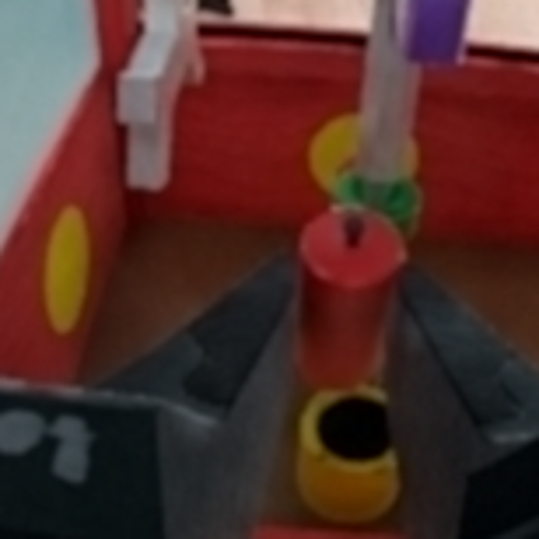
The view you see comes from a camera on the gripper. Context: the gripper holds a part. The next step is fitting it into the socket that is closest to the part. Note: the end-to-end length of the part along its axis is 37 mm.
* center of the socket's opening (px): (356, 427)
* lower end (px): (336, 358)
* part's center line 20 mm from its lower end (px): (345, 291)
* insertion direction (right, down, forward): [-0.05, 0.74, 0.67]
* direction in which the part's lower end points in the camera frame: [-0.04, 0.61, 0.79]
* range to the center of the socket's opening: 14.4 cm
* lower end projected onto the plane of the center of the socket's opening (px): (331, 406)
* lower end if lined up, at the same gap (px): (364, 380)
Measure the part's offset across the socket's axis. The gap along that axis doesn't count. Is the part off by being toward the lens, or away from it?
Away from the lens, 4 mm.
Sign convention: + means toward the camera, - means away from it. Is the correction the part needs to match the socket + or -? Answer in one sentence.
The correction is +.
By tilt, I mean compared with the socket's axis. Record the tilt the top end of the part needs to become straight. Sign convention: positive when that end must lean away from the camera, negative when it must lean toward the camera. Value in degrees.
10°
